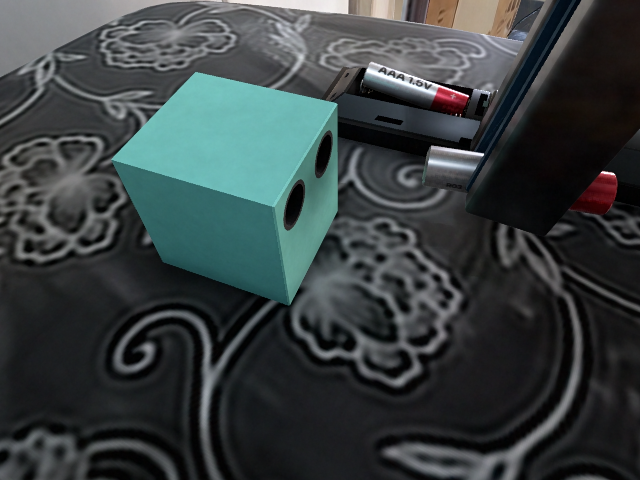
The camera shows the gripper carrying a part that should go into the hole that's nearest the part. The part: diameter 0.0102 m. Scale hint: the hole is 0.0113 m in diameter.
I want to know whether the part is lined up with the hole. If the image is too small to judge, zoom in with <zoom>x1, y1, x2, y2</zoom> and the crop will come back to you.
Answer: <zoom>270, 20, 540, 290</zoom>
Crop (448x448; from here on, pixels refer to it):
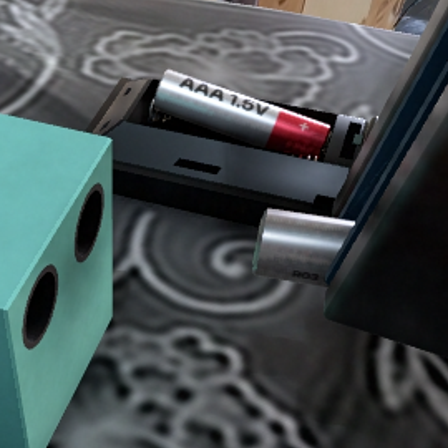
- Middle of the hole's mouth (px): (89, 223)
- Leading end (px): (256, 241)
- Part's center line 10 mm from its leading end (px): (323, 251)
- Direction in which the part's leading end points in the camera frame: [-0.97, -0.19, 0.18]
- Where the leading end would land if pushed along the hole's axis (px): (86, 199)
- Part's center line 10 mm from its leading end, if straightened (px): (322, 257)
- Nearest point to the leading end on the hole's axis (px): (252, 264)

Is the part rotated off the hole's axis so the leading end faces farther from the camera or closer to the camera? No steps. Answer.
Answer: Closer

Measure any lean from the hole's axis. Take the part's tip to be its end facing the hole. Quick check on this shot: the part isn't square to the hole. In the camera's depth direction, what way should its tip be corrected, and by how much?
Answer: Away from the camera, 5°

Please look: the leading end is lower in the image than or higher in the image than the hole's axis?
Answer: Higher

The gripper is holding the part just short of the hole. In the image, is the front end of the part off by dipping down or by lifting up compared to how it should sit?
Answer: down

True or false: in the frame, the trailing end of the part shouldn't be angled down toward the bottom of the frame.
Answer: False

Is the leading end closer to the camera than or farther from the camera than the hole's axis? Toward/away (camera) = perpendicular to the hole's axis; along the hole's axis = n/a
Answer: Closer

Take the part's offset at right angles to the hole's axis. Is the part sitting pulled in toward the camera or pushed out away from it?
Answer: Pulled in toward the camera, 5 mm.
